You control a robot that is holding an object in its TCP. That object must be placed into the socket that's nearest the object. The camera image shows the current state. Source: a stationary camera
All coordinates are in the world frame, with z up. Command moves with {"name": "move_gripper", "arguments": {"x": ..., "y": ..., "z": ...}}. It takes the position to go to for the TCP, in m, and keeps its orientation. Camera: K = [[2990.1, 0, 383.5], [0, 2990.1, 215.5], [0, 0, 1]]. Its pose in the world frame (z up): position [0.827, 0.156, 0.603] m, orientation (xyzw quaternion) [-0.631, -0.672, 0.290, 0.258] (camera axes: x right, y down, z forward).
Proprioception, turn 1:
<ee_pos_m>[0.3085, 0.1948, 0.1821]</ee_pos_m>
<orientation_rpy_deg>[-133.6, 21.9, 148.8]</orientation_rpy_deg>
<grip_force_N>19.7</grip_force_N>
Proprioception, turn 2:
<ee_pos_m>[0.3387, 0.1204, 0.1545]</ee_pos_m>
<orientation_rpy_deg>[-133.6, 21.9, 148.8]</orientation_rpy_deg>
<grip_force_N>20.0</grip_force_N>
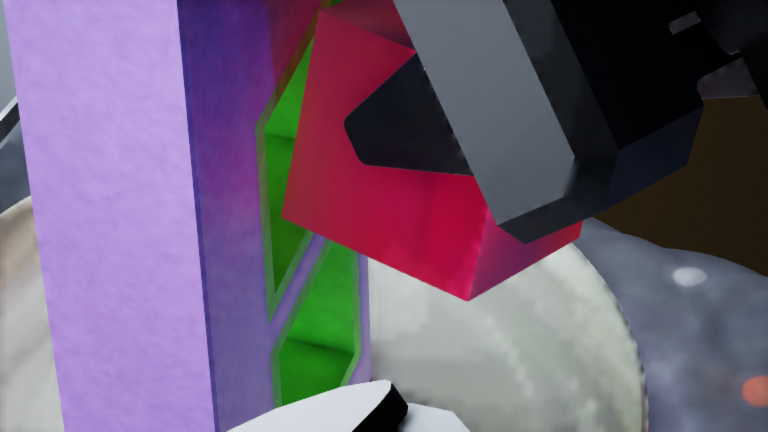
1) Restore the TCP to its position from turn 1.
{"name": "move_gripper", "arguments": {"x": 0.3085, "y": 0.1948, "z": 0.1821}}

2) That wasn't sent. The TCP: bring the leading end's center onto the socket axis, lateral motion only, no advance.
{"name": "move_gripper", "arguments": {"x": 0.3441, "y": 0.1190, "z": 0.1404}}
